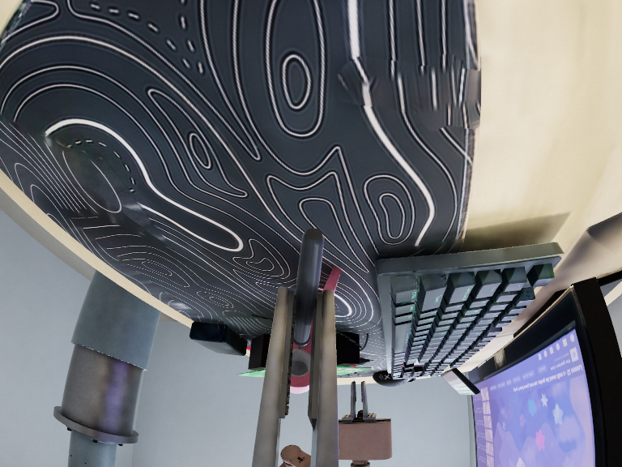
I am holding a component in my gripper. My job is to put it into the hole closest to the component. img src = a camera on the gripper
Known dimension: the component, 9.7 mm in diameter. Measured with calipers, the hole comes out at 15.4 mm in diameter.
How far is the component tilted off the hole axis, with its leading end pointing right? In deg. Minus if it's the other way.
-1
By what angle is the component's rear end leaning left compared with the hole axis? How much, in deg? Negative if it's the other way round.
-1
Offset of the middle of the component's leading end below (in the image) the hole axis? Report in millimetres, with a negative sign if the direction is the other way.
-8.2
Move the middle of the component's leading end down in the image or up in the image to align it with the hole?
Down
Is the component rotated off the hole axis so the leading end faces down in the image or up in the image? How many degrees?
Down, 7°
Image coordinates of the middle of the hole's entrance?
(298, 362)
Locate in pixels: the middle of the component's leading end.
(299, 349)
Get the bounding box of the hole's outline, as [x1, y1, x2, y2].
[285, 350, 311, 375]
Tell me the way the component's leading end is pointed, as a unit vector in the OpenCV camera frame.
[-0.07, 0.68, 0.73]
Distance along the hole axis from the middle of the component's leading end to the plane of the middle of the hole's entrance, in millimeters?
Can't tell exactly when looking along the axis: roughly 0 to 16 mm. A side view would help.
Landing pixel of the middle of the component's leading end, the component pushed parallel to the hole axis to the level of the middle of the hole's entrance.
(299, 349)
